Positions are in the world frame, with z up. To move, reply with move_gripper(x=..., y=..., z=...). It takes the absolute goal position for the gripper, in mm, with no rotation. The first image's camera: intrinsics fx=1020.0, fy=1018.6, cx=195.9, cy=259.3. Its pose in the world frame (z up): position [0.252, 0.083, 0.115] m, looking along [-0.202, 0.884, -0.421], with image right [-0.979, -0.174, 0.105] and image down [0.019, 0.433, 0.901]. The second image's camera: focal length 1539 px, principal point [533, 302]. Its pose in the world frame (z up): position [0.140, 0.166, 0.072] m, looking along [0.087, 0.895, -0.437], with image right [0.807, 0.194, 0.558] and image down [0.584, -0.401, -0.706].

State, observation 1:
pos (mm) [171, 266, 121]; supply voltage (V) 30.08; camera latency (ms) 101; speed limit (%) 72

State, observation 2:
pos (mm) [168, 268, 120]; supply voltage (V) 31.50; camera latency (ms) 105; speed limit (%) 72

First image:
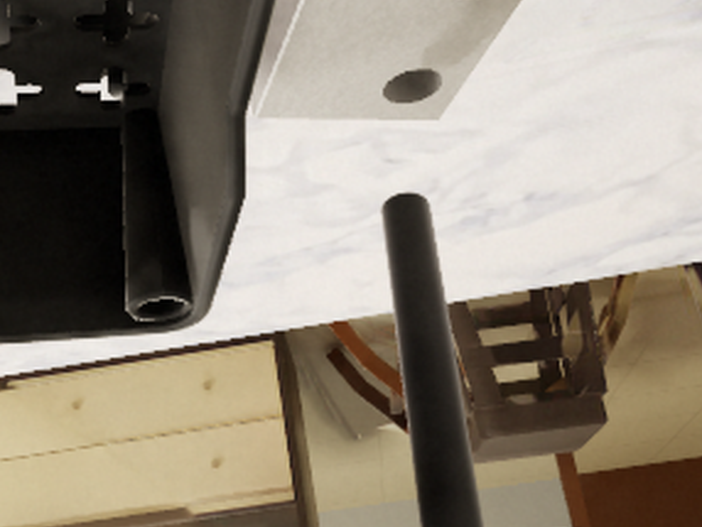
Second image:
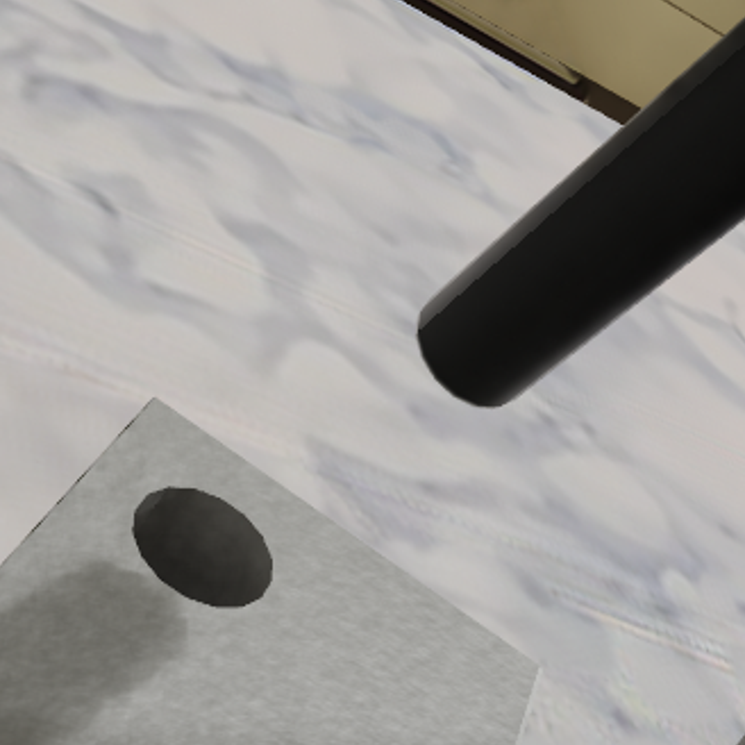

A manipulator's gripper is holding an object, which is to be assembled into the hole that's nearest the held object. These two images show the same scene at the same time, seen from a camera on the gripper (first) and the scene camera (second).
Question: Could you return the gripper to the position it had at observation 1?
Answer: move_gripper(x=171, y=266, z=121)

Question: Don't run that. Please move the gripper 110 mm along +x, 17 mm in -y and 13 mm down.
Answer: move_gripper(x=278, y=251, z=107)

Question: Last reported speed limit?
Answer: 72%
